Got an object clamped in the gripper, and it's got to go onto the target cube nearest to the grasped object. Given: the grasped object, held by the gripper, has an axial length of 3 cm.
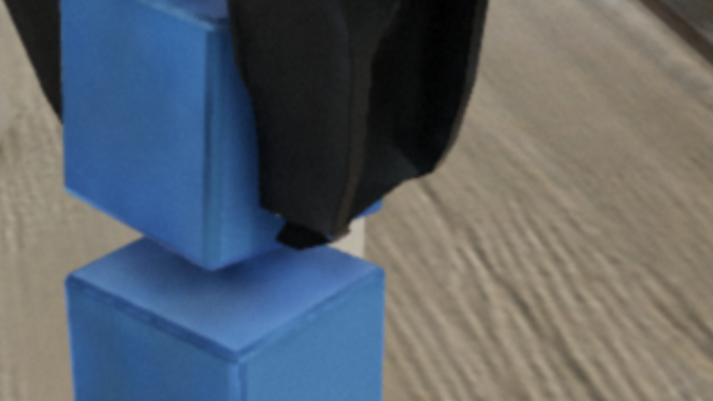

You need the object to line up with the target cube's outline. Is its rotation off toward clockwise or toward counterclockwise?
It's off toward clockwise.
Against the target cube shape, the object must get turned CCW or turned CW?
CCW
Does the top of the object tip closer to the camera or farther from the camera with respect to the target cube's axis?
Farther
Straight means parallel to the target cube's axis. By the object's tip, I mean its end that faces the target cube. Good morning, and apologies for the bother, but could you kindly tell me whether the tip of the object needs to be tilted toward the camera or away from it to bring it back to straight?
Away
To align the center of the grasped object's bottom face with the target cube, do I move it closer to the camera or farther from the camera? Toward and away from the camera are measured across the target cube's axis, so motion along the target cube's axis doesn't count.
Closer
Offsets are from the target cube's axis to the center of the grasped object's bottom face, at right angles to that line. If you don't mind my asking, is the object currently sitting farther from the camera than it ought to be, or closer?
farther
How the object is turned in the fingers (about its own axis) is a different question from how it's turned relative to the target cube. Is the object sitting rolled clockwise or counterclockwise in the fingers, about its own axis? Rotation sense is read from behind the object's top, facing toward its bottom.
Clockwise
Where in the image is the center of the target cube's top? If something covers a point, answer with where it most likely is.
(226, 270)
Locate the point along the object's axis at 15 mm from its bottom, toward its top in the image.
(227, 90)
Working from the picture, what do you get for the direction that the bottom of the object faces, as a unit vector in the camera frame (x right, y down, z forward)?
[-0.08, 0.89, 0.45]
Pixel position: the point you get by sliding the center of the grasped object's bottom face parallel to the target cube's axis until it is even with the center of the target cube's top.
(225, 240)
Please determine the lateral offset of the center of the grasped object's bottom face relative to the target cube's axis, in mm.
7.9
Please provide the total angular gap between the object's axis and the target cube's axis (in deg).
3.8
